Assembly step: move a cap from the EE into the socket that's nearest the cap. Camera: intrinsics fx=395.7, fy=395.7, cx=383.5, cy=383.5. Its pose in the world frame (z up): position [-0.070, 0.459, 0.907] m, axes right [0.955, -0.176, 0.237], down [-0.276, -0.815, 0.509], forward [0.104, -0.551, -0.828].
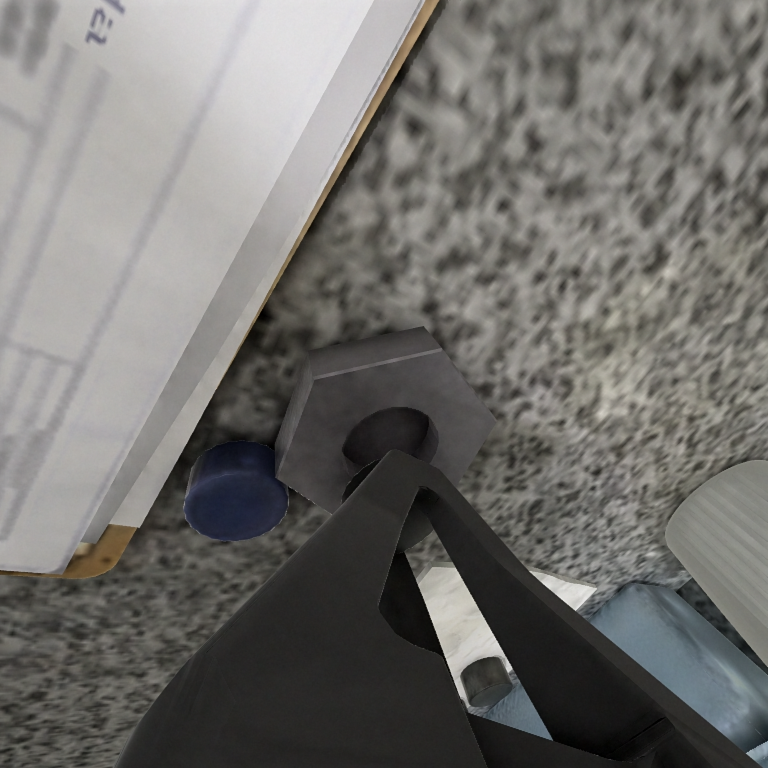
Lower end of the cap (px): [383, 486]
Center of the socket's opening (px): [391, 449]
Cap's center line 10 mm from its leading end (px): [400, 516]
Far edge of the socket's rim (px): [402, 483]
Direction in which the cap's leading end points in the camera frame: [-0.42, -0.57, 0.71]
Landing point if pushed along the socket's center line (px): [380, 477]
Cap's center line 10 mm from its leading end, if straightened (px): [392, 515]

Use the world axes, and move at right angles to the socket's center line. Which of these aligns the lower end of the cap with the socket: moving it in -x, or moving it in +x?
+x

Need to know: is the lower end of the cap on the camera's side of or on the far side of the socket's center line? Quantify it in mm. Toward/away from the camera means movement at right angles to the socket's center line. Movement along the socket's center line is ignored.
8.2 mm to the far side

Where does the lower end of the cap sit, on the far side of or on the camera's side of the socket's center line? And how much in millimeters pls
8.2 mm to the far side

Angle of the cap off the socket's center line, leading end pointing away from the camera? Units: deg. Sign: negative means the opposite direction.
-9.3

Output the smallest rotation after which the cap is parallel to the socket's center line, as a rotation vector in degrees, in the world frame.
[-8, -10, 0]

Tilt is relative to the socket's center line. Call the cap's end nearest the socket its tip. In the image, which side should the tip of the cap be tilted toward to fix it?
Right

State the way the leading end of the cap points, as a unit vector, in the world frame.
[-0.18, 0.15, -0.97]

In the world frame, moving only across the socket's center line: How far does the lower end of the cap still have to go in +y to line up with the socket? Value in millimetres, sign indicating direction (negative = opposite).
+8.6

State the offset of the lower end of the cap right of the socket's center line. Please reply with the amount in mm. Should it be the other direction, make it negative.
-5.4
